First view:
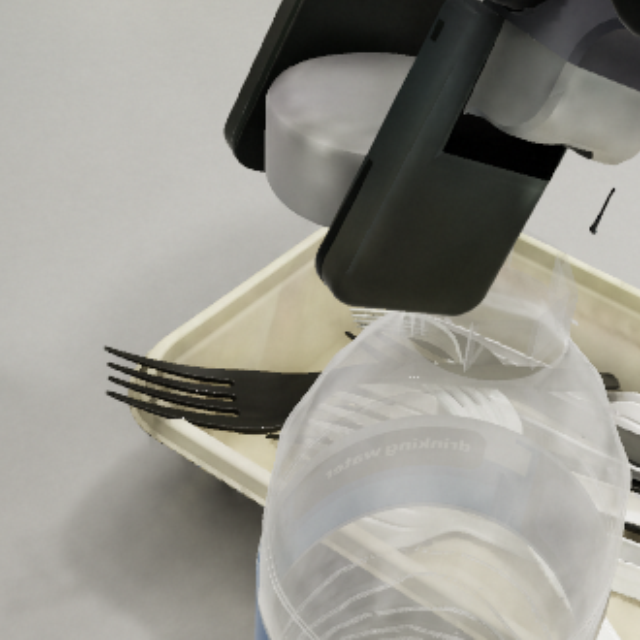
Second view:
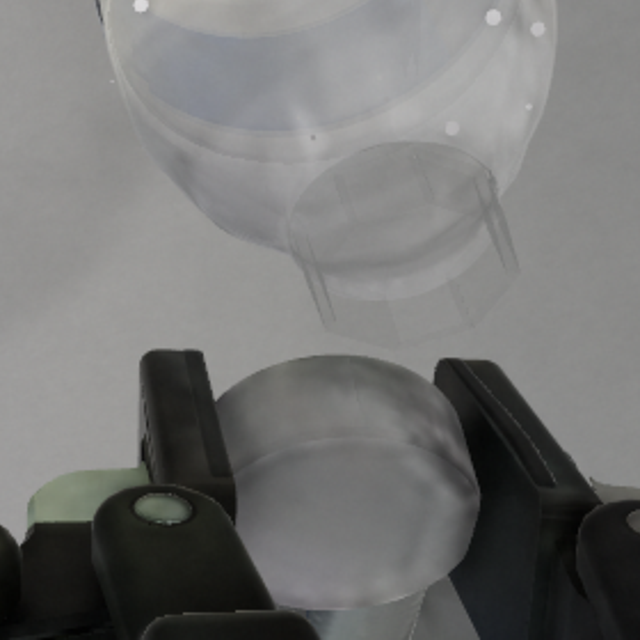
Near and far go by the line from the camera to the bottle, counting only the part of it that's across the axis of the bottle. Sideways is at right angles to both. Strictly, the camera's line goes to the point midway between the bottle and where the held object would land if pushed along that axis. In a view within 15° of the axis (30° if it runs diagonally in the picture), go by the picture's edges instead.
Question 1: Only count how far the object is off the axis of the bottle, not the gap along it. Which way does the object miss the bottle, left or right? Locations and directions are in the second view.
left

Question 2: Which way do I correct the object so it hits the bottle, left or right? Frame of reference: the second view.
right

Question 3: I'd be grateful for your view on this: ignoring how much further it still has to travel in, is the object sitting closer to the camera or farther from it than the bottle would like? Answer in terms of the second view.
farther

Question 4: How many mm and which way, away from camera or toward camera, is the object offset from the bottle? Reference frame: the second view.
9.2 mm away from the camera.

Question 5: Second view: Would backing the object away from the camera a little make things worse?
Yes

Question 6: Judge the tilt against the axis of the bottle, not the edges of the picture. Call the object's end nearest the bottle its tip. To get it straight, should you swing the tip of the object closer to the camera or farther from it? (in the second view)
closer

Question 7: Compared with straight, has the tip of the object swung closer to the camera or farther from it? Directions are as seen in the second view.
farther

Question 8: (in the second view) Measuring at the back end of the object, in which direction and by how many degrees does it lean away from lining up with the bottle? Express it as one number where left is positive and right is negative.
+3°
